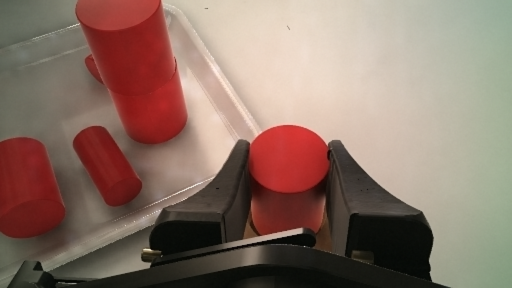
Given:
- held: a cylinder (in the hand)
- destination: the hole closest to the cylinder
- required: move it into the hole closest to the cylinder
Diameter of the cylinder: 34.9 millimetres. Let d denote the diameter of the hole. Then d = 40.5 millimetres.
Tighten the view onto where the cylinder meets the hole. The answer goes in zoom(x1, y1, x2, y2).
zoom(170, 88, 370, 288)
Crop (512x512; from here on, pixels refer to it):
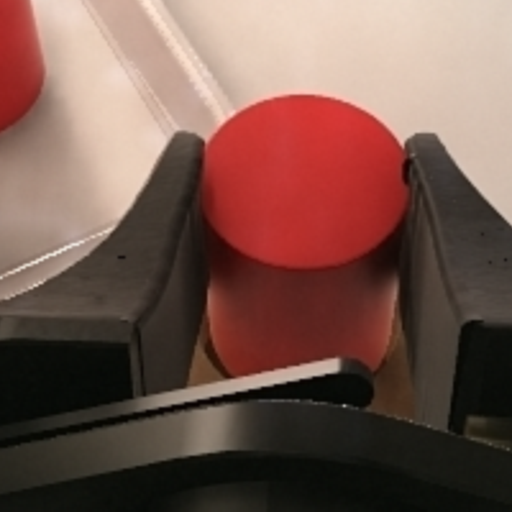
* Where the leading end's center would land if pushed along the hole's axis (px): (299, 326)
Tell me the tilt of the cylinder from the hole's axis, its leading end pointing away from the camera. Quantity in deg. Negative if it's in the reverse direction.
-0.2
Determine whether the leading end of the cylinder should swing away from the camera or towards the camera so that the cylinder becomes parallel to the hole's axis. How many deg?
0.2° away
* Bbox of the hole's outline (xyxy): [194, 224, 400, 405]
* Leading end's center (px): (300, 322)
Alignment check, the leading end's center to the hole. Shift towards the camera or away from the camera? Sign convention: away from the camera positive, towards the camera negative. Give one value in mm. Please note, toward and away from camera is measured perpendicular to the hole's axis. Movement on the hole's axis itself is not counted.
+4
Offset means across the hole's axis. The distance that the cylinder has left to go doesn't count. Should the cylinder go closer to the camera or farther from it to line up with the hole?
Farther
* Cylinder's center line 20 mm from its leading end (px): (301, 268)
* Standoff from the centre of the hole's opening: 2 mm
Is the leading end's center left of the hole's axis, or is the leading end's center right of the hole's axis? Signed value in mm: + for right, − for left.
+1
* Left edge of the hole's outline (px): (194, 303)
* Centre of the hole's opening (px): (297, 310)
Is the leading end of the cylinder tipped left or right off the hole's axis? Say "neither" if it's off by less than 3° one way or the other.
neither
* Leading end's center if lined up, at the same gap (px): (297, 305)
